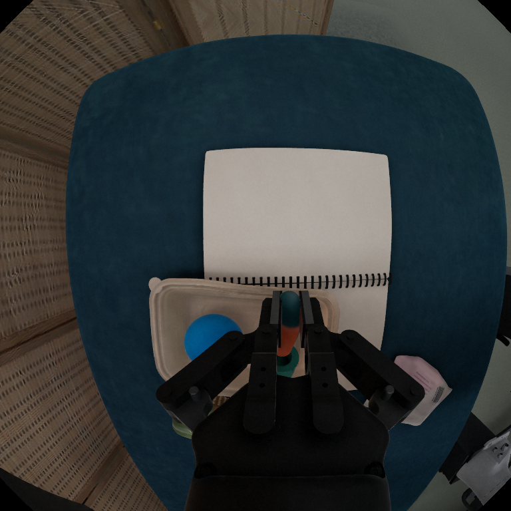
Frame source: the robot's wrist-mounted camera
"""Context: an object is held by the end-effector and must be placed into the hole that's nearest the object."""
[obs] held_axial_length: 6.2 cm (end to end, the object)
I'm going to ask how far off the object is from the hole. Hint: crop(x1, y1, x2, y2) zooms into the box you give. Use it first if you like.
crop(210, 270, 330, 390)
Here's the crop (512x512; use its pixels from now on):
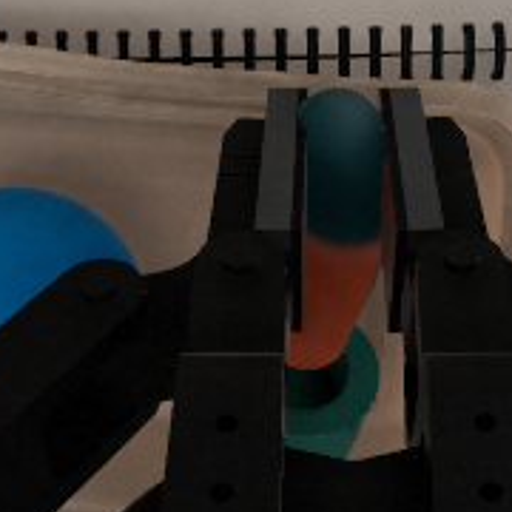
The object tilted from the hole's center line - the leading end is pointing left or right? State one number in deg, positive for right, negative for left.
-0.6
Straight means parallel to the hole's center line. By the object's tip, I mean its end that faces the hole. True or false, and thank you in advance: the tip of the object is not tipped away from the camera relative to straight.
True
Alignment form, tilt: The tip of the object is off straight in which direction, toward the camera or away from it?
The tip is off straight by 3.9° toward the camera.
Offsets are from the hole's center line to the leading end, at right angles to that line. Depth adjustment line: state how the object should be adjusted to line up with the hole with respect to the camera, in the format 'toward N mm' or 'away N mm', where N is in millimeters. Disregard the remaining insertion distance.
away 1.7 mm
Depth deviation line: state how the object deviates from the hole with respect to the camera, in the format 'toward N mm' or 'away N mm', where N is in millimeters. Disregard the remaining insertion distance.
toward 1.7 mm
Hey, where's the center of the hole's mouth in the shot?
(300, 366)
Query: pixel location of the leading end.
(300, 331)
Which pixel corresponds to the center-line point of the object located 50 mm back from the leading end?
(353, 155)
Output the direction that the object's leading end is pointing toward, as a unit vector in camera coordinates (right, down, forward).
[-0.10, 0.84, 0.53]
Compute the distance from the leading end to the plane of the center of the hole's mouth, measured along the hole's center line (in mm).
16.0 mm
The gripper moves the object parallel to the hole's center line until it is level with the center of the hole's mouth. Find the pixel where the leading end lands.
(289, 370)
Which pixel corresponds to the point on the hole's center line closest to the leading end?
(313, 327)
